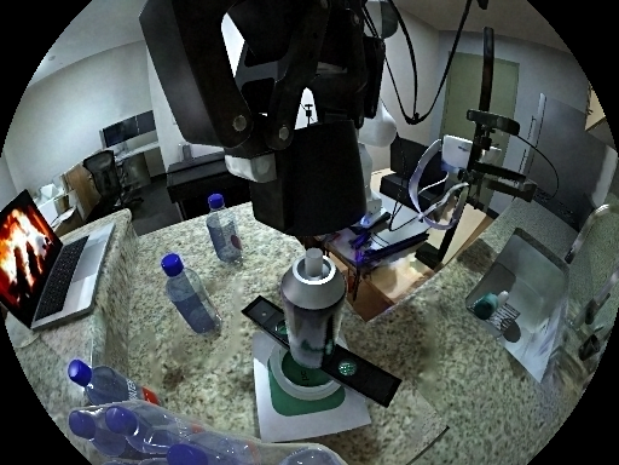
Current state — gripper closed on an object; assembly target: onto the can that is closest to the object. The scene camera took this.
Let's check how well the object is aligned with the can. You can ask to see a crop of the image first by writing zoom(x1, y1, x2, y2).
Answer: zoom(230, 150, 420, 340)
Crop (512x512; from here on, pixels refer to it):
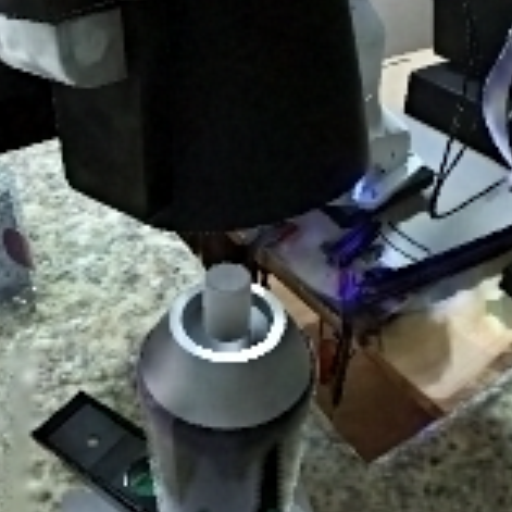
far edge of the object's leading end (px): [250, 132]
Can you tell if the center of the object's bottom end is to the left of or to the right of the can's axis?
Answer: right
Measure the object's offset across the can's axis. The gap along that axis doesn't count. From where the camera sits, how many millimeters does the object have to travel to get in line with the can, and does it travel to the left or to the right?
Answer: 3.8 mm, to the left
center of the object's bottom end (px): [247, 172]
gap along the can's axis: 31.1 mm
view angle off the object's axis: 68°
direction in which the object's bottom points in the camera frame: [0.21, 0.88, 0.43]
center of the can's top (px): [227, 277]
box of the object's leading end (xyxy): [127, 128, 372, 234]
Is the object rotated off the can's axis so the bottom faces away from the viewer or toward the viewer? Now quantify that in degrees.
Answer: toward, 10°
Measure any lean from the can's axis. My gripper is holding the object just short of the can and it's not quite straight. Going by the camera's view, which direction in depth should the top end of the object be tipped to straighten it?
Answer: Toward the camera
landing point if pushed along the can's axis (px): [243, 284]
